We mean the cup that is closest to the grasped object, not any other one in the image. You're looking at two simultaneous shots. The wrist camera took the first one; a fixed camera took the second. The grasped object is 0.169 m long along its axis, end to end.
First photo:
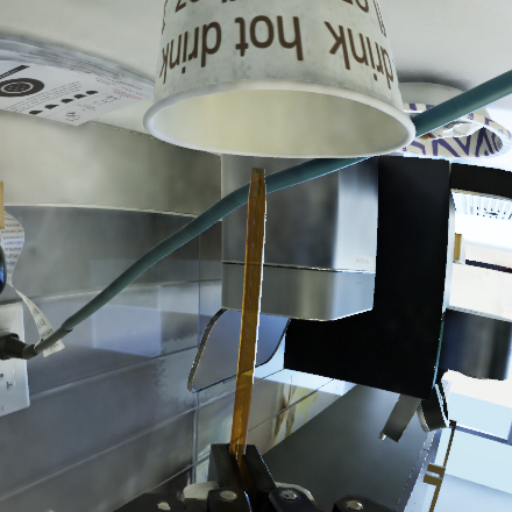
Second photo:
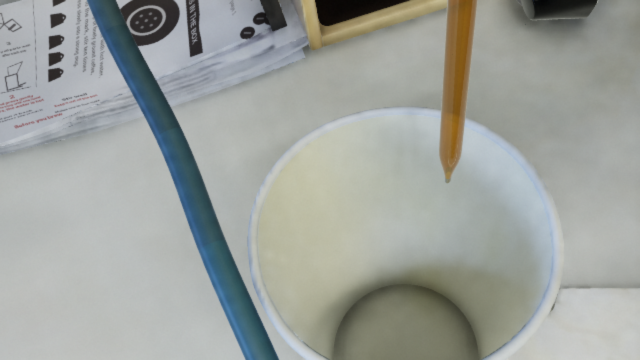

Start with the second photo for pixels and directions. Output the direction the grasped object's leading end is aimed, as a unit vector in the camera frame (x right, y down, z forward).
[0.12, 0.58, 0.81]
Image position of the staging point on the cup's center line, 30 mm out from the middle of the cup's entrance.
(396, 166)
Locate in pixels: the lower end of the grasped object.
(448, 177)
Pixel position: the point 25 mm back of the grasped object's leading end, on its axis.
(453, 114)
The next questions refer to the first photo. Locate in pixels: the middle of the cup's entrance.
(279, 130)
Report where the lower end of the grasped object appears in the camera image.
(258, 168)
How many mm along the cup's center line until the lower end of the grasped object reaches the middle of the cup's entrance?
16.2 mm
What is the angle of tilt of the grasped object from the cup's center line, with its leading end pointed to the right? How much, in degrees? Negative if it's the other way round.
2
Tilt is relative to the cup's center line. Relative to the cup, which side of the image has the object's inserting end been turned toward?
Right
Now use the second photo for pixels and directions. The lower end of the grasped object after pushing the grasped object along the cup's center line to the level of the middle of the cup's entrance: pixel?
(445, 209)
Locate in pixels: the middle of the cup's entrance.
(398, 227)
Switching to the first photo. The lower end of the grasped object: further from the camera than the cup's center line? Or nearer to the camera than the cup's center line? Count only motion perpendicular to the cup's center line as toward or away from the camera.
nearer
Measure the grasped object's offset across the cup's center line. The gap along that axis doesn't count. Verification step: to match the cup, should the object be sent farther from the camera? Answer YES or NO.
YES
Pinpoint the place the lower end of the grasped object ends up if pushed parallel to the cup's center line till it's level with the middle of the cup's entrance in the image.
(257, 119)
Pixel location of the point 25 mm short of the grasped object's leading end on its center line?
(255, 246)
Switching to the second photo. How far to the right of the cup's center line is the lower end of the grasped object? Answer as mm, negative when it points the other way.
12.9
